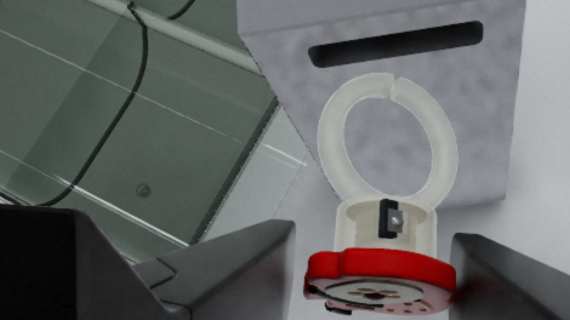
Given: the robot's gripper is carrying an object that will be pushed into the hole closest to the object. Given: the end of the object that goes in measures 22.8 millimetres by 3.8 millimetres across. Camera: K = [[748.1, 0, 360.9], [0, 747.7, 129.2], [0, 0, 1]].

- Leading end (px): [392, 78]
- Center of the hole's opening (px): [395, 45]
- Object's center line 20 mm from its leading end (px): [387, 200]
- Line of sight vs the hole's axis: 61°
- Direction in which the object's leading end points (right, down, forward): [0.06, -0.91, 0.40]
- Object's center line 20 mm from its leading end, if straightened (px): [407, 200]
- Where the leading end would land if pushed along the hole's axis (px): [391, 63]
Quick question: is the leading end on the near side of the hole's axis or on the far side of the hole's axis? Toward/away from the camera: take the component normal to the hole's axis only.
Far side
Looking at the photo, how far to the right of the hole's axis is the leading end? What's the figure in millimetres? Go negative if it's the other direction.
-1.1
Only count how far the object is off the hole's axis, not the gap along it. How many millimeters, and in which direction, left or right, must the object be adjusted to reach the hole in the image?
1.1 mm, right
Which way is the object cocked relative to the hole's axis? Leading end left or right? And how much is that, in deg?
9° right
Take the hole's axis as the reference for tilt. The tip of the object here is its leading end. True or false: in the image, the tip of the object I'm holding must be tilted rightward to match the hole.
False
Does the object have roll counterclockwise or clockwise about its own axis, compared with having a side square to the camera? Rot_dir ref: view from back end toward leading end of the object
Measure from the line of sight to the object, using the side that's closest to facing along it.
Clockwise
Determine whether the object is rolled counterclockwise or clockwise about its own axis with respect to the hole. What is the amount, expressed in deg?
35° clockwise
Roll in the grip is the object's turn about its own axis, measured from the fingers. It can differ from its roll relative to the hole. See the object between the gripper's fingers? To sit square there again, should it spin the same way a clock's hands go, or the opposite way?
It should spin the opposite way to a clock's hands, by 25°.
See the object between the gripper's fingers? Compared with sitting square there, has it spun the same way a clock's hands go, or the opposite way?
It has spun the same way as a clock's hands, by 25°.
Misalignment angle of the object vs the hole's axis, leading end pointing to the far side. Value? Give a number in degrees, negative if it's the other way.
2
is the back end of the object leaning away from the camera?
no
